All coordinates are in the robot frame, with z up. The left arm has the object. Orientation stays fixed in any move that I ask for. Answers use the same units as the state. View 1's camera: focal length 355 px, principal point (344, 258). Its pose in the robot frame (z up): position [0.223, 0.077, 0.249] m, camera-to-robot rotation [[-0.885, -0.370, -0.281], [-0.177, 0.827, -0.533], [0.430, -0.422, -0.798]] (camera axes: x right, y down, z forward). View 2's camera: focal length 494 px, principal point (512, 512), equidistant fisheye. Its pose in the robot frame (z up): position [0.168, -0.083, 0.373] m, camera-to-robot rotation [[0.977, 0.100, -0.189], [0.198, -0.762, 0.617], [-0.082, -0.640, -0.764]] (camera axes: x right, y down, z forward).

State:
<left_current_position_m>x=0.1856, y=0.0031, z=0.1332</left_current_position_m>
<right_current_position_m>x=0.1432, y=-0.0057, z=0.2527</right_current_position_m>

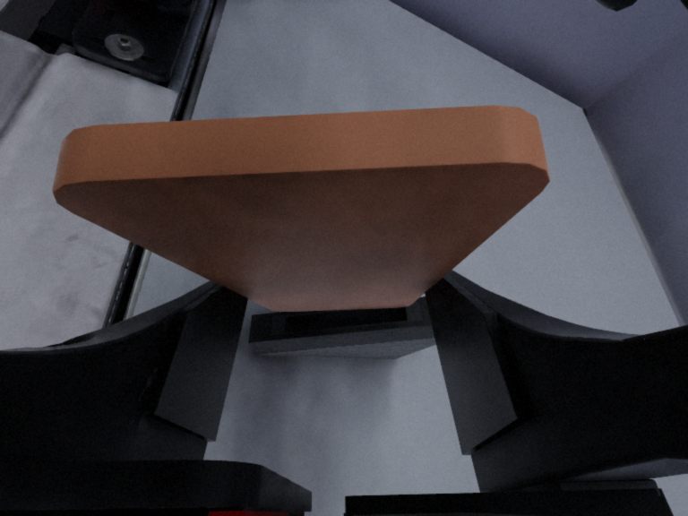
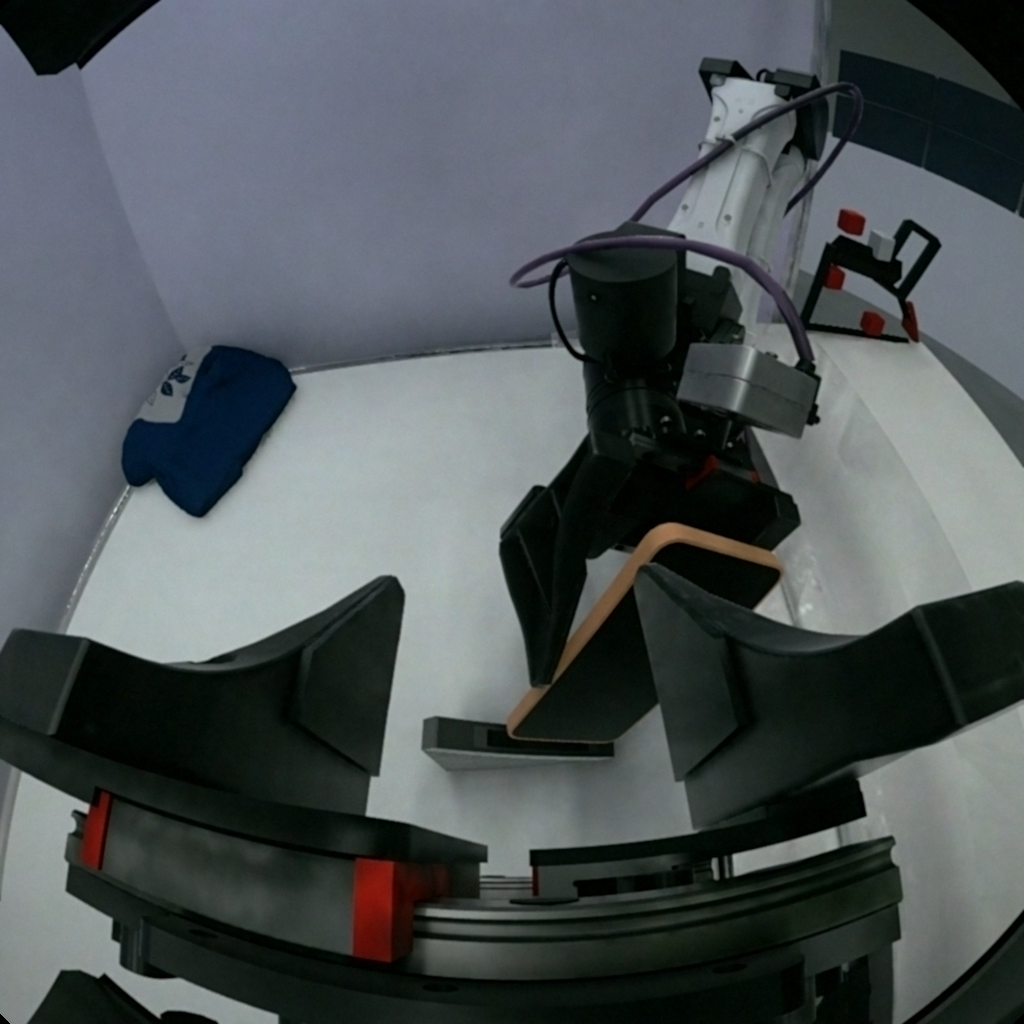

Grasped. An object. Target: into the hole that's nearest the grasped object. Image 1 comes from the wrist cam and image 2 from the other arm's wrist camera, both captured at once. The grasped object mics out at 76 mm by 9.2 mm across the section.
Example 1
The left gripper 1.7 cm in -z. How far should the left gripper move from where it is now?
x=0.0000, y=0.0000, z=-0.0170
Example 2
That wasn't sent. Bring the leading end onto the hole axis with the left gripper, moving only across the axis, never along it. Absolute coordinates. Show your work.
Now at x=0.1856, y=0.0031, z=0.1332
Move by x=0.0020, y=-0.0009, z=-0.0014
x: 0.1856 + 0.0020 = 0.1876
y: 0.0031 - 0.0009 = 0.0022
z: 0.1332 - 0.0014 = 0.1318
Final answer: x=0.1876, y=0.0022, z=0.1318
